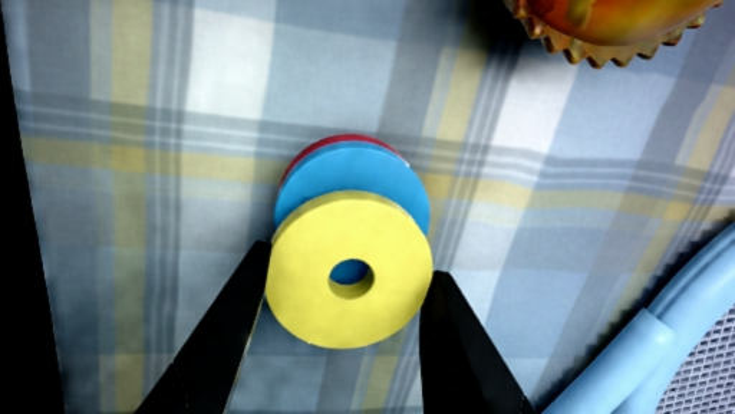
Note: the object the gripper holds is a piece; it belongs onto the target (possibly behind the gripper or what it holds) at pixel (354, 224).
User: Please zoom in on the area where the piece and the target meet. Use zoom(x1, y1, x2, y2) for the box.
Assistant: zoom(150, 24, 540, 414)
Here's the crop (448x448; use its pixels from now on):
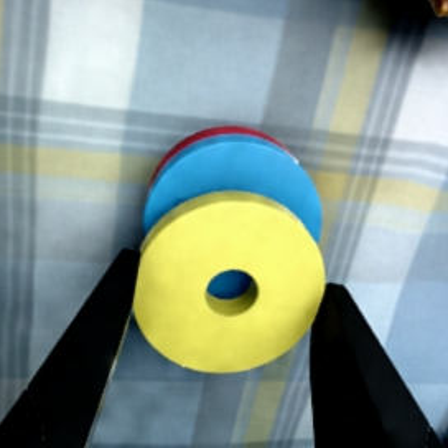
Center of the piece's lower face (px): [227, 277]
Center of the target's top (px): [234, 229]
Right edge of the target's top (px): [323, 210]
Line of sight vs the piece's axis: 30°
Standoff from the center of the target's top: 5.4 mm
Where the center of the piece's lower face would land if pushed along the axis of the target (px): [225, 266]
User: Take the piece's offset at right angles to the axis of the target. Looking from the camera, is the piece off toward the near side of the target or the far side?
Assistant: Far side
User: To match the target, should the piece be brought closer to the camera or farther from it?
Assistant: Closer
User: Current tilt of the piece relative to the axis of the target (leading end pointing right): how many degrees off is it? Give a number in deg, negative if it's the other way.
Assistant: -2
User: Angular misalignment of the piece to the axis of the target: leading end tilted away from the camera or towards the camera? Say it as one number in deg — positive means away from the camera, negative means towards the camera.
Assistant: 2
